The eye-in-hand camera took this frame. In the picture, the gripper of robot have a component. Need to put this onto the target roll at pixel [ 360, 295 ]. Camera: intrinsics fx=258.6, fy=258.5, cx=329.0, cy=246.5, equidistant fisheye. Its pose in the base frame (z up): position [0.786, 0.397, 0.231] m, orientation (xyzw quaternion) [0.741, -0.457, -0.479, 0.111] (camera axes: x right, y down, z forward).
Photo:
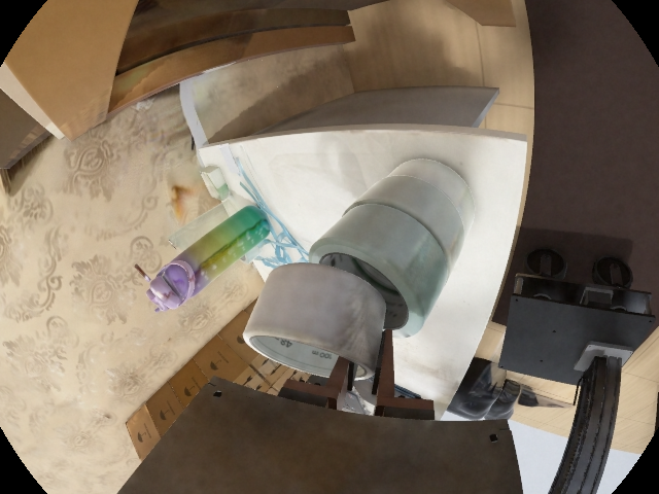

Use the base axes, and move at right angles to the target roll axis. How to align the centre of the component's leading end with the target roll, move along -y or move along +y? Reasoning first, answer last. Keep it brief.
Move right ≈ 18.1 mm, along [-0.13, -0.99, 0.00]
Move farther from the camera ≈ -3.2 mm, along [-0.99, 0.13, 0.00]
y: 18.1 × -0.99 + -3.2 × 0.13 = -18.3 mm
Final answer: -y
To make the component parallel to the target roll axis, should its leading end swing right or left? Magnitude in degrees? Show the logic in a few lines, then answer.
Leading end at [325, 299]
30 mm back along its center line: [314, 336]
If it were straight, that would be at [298, 328]
The difference has a component of 16.9 px right
At about 1.45 px/mm, that's 16.9 / 1.45 = 11.7 mm
Its rear end leans asin(11.7 / 30) = 23° that way, so its leading end points left
Final answer: 23 degrees right
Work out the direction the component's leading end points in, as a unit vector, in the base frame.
[-0.04, 0.40, -0.92]
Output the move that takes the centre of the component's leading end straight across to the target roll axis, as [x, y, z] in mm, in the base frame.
[0.8, -18.4, 0.0]
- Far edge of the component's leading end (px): [313, 319]
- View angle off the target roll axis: 62 degrees
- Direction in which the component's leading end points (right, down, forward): [0.24, -0.75, 0.62]
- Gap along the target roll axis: 19.8 mm
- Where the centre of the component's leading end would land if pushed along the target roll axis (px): [341, 281]
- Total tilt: 24 degrees
